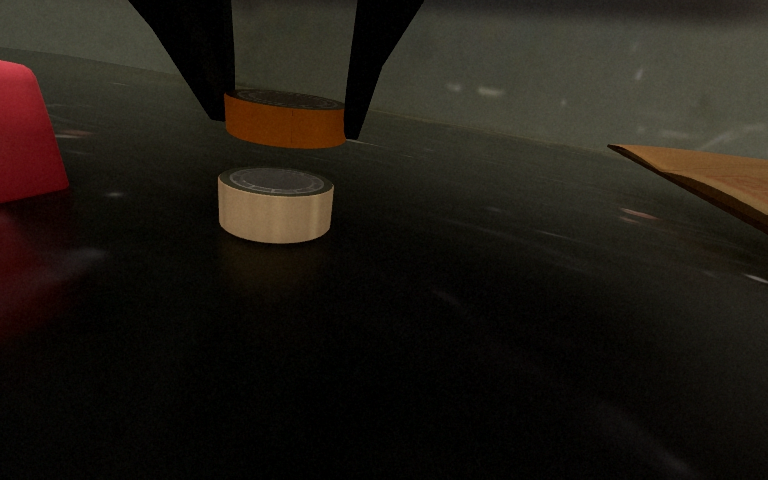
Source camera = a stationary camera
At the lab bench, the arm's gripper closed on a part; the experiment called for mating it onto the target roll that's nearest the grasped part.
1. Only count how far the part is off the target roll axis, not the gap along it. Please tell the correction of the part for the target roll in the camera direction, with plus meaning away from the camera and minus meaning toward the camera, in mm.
-2.6 mm

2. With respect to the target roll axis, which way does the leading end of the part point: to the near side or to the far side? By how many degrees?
Far side, 4°

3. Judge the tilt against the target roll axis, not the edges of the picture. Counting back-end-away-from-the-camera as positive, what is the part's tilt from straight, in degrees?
-4 degrees

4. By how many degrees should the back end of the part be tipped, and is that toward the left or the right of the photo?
2°, toward the right.

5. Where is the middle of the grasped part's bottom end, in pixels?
(288, 133)

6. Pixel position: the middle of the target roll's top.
(278, 179)

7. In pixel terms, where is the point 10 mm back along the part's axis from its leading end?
(289, 105)

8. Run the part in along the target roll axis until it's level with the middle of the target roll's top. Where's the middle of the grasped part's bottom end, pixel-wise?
(286, 178)

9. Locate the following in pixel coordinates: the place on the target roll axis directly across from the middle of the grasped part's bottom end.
(280, 133)

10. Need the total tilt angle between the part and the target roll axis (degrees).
4°
